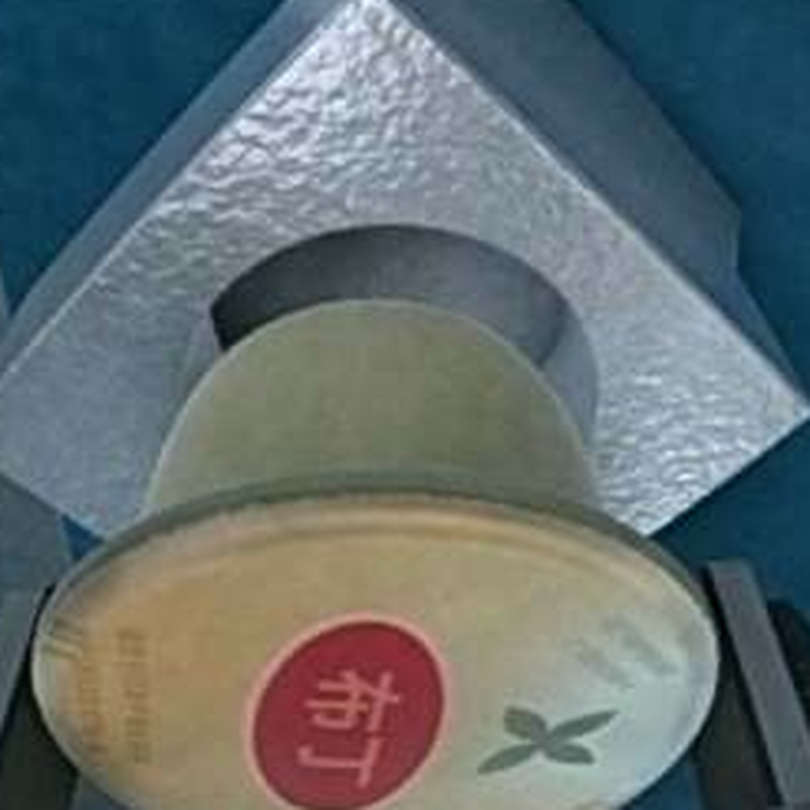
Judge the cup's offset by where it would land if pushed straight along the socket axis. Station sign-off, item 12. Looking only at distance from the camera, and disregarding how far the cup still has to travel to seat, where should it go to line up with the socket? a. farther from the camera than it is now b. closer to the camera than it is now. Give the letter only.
b
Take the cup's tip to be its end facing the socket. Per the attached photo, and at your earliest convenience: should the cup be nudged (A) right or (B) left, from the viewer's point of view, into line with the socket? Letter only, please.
A
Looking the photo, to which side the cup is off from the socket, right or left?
Left
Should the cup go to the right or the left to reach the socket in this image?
The right
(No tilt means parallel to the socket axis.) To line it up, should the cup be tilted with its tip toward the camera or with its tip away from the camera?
Tilt it 2° with its tip away from the camera.
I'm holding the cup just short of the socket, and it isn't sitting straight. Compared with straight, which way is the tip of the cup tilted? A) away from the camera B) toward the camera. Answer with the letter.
B
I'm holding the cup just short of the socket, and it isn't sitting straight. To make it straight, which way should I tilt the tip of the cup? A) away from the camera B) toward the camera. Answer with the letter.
A
